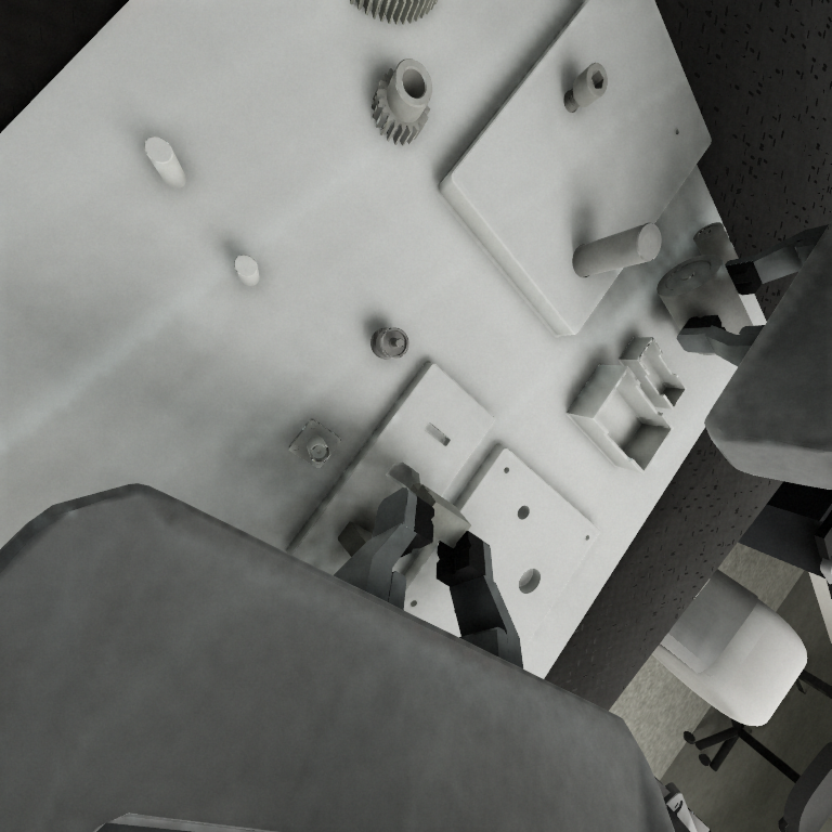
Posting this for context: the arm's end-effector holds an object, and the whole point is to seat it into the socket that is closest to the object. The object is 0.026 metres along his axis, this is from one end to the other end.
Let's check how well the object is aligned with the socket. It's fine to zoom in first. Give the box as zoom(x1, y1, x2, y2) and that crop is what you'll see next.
zoom(380, 450, 490, 560)
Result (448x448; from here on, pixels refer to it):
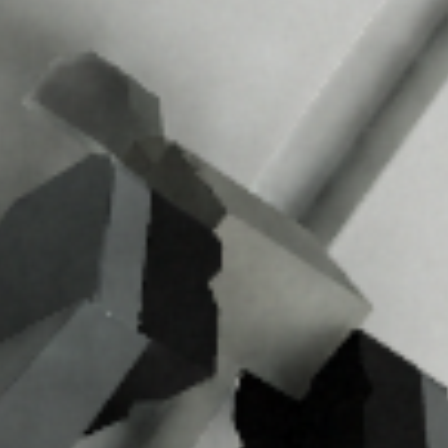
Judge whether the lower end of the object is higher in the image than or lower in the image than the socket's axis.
Lower
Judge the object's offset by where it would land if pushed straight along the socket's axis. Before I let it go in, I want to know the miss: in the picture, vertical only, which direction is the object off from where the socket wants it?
Down
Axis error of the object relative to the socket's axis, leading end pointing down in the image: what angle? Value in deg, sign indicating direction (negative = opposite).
-4.2
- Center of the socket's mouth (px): (103, 108)
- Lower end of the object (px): (178, 187)
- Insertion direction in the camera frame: [-0.38, -0.17, 0.91]
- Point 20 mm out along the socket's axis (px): (166, 167)
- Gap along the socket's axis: 15 mm
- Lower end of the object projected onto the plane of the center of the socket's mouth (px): (129, 140)
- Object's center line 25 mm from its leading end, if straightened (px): (278, 283)
